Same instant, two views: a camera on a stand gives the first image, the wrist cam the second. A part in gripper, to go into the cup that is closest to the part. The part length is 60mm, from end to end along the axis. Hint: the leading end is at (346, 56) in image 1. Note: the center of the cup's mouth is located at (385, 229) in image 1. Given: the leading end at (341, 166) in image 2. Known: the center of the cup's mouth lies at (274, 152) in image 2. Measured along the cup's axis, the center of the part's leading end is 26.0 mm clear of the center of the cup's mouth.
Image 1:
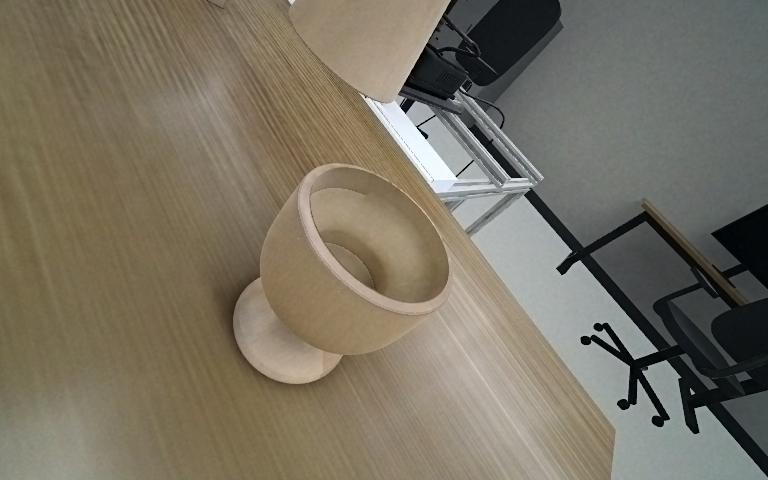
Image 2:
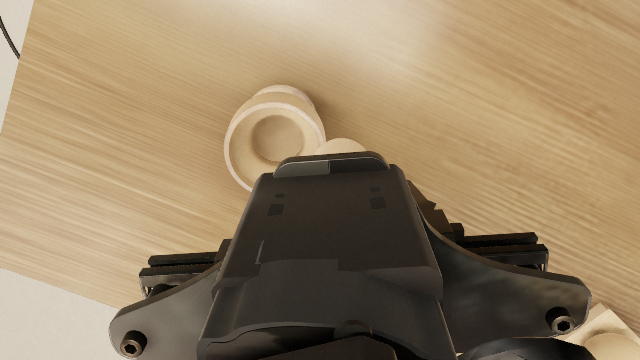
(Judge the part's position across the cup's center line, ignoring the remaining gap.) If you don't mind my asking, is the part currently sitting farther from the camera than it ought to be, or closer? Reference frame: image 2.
closer

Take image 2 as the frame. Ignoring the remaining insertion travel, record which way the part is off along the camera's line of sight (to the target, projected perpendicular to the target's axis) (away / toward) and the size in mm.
Toward, 2.4 mm
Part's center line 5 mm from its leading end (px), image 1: (361, 34)
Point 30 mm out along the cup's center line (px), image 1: (470, 140)
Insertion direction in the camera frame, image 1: [-0.57, 0.58, 0.58]
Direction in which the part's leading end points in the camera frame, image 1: [-0.63, 0.54, 0.56]
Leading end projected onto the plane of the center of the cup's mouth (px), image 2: (337, 147)
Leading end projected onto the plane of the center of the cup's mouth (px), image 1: (293, 153)
